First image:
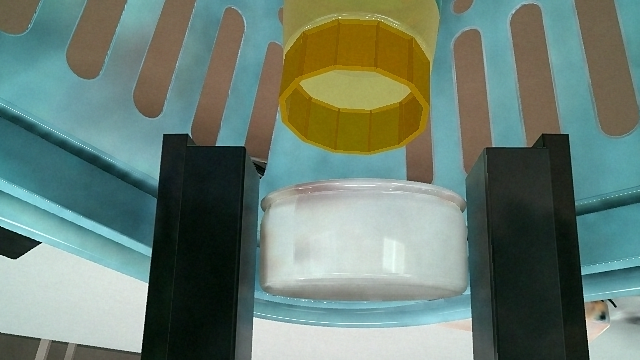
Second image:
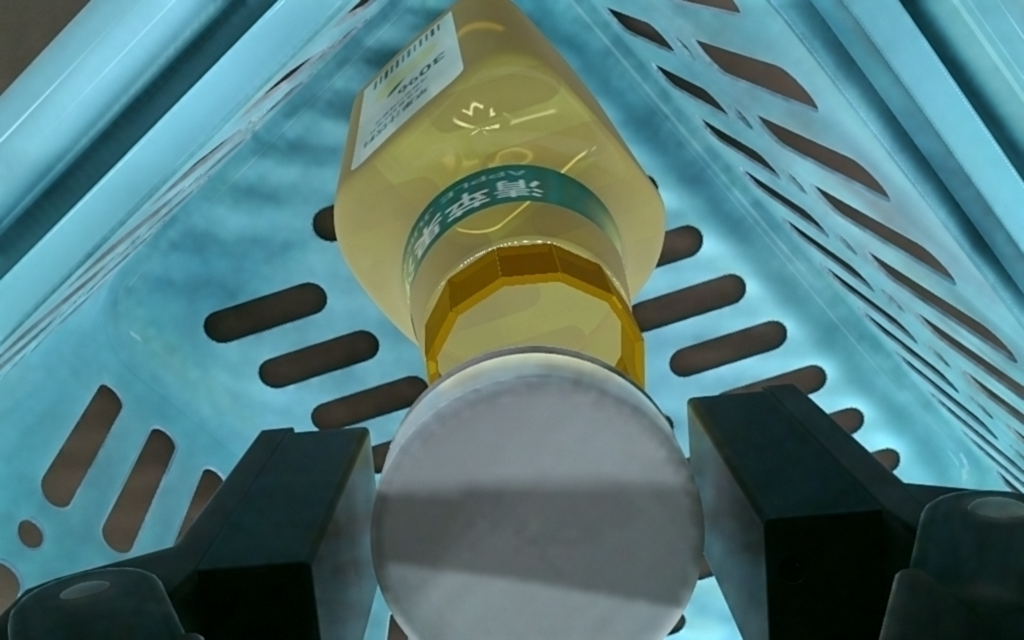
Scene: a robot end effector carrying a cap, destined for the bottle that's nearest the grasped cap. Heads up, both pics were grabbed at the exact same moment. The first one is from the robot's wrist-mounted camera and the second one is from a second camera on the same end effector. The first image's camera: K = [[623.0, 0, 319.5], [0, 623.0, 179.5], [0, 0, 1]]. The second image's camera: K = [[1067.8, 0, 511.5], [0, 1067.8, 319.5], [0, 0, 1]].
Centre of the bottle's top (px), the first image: [353, 114]
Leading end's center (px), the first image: [362, 204]
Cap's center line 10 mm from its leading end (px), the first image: [362, 256]
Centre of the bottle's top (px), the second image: [537, 375]
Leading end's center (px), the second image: [534, 494]
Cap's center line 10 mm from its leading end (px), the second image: [536, 521]
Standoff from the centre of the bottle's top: 24 mm
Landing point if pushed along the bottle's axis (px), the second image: [517, 404]
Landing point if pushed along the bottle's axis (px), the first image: [368, 103]

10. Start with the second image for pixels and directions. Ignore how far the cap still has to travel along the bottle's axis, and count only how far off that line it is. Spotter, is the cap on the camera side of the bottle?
No

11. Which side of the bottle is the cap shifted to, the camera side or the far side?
The far side, 4 mm.

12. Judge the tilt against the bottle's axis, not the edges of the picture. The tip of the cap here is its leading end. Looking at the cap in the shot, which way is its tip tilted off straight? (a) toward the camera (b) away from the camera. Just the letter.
b

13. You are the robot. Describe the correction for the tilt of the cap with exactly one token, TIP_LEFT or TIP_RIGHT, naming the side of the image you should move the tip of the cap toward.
TIP_LEFT

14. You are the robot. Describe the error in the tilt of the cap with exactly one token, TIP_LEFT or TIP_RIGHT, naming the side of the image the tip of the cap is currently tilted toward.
TIP_RIGHT

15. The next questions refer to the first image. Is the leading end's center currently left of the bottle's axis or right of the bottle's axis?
Right

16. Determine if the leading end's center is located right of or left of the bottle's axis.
Right
